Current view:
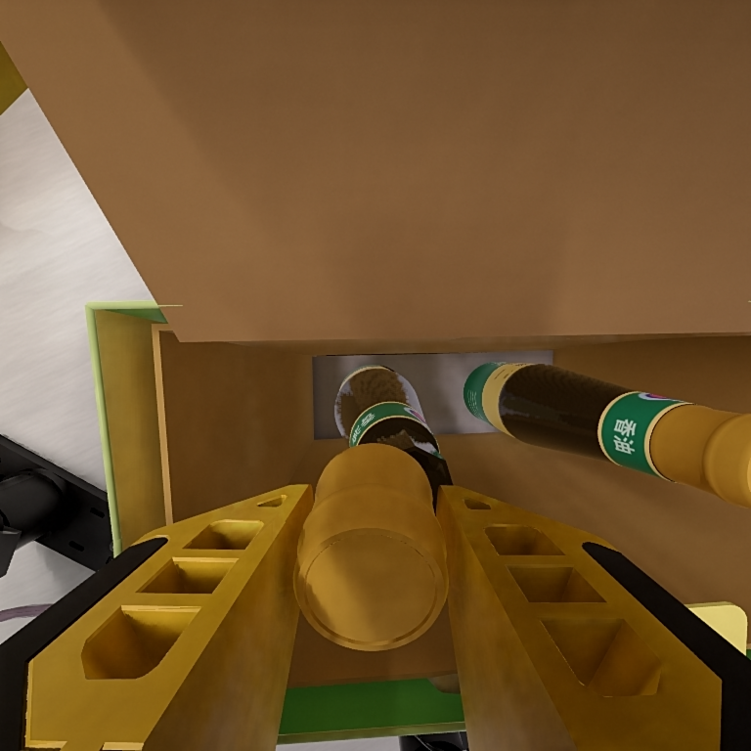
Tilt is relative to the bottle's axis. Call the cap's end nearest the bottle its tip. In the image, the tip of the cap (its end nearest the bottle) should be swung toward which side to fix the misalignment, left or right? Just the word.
left
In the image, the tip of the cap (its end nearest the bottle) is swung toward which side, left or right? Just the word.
right
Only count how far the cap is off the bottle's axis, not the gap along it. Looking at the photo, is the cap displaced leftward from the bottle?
Yes
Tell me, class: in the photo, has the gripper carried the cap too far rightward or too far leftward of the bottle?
It has carried it too far leftward.
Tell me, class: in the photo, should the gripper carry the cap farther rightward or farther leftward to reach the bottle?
It should carry it farther rightward.
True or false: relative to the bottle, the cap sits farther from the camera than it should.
False
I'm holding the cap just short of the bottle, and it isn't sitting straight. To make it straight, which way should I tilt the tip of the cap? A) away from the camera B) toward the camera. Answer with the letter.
A
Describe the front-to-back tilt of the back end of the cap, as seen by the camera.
Leaning away from the camera
